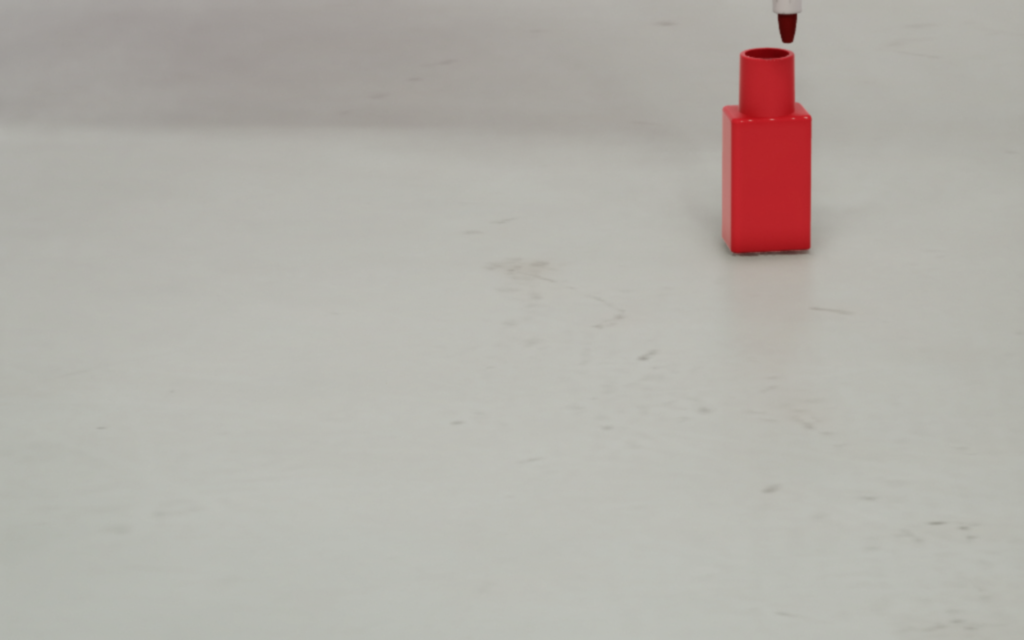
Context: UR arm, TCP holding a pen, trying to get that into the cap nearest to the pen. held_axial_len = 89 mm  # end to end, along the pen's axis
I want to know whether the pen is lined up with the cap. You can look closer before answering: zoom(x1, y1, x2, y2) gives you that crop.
zoom(710, 0, 840, 130)
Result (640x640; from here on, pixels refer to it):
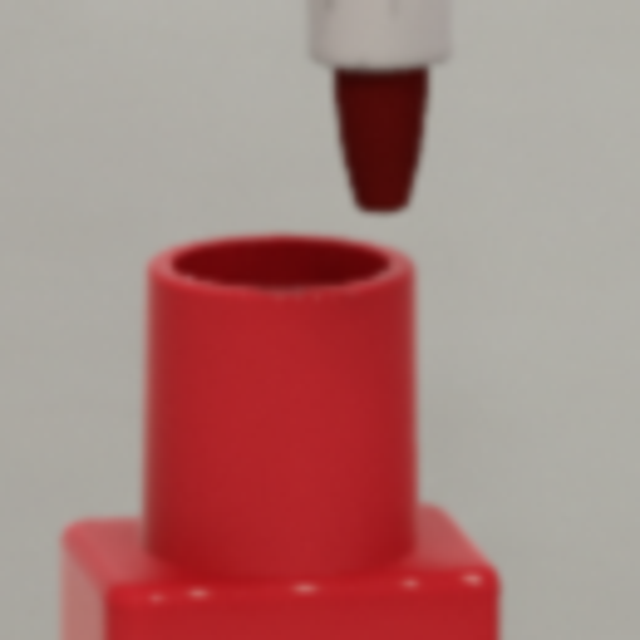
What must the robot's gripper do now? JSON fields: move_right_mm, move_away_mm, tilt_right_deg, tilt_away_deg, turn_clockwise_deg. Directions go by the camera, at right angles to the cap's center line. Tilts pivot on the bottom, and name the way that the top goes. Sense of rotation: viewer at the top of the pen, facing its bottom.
{"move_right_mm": -3.4, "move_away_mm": 8.2, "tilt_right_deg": 1, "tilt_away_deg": -1, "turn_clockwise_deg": 0}
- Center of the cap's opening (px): [280, 263]
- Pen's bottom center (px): [382, 211]
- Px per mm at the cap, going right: 29.5
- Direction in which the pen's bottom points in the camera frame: [0.03, 0.96, 0.28]
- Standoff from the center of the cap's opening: 0.004 m
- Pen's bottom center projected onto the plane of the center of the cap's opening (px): [381, 318]
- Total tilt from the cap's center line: 1.3°
